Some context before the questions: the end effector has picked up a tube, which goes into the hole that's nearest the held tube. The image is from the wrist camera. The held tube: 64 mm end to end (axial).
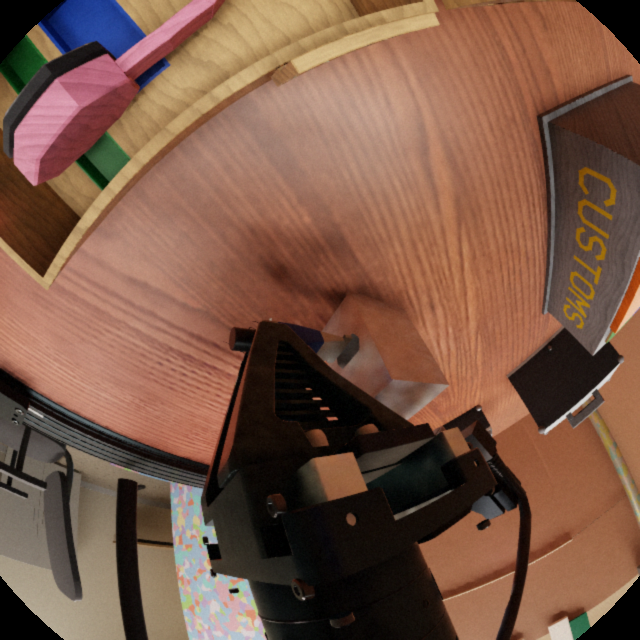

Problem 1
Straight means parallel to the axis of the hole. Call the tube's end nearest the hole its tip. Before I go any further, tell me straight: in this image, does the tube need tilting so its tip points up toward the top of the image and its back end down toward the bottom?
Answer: No

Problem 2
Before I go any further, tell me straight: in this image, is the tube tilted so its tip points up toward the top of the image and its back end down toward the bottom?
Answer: Yes

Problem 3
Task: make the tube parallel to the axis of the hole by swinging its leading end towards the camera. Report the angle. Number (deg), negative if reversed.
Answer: 3.9

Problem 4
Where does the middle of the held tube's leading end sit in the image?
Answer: (342, 349)

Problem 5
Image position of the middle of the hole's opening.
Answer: (347, 351)

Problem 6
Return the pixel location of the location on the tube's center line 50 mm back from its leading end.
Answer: (259, 341)

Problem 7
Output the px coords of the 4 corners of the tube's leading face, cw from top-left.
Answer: (351, 335), (353, 338), (333, 363), (331, 360)

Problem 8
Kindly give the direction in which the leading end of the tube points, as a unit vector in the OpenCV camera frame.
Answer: [0.83, 0.13, 0.55]

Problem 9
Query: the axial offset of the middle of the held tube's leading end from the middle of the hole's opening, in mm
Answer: 4.3 mm

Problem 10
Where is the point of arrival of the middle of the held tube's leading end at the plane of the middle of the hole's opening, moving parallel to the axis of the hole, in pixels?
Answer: (348, 350)
